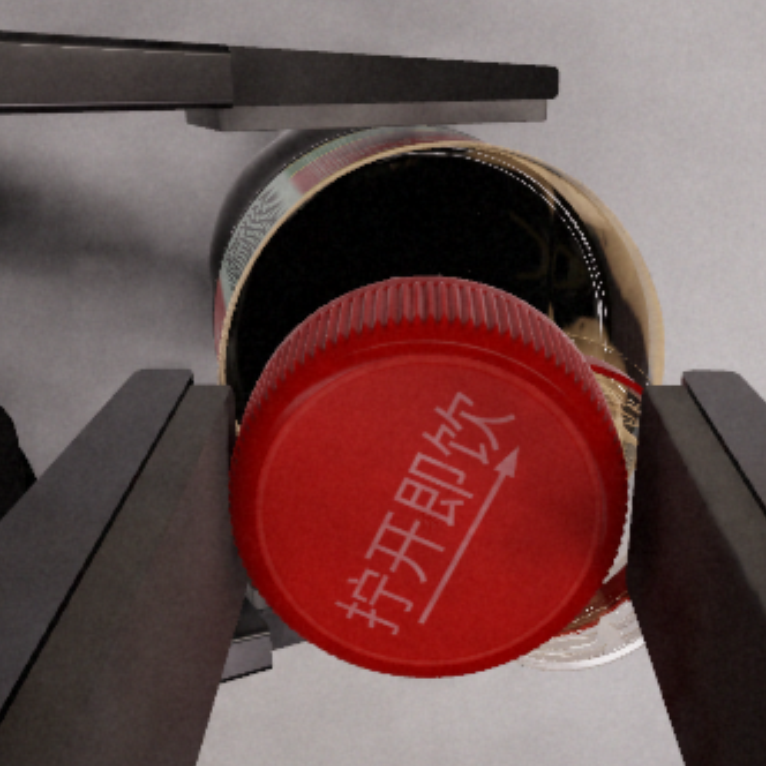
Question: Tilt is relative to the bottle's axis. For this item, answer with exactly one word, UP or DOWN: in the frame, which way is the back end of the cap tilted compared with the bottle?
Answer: DOWN

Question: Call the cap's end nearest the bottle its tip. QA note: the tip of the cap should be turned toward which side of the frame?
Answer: Left

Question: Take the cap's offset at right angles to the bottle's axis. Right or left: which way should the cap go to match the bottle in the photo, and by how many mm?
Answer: Right, 14.8 mm

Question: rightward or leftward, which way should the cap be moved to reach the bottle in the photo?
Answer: rightward

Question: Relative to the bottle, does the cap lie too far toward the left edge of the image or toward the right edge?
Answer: It lies too far toward the left edge.

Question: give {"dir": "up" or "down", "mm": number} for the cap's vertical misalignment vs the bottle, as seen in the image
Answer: {"dir": "up", "mm": 11.7}

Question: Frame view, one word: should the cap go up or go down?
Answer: down
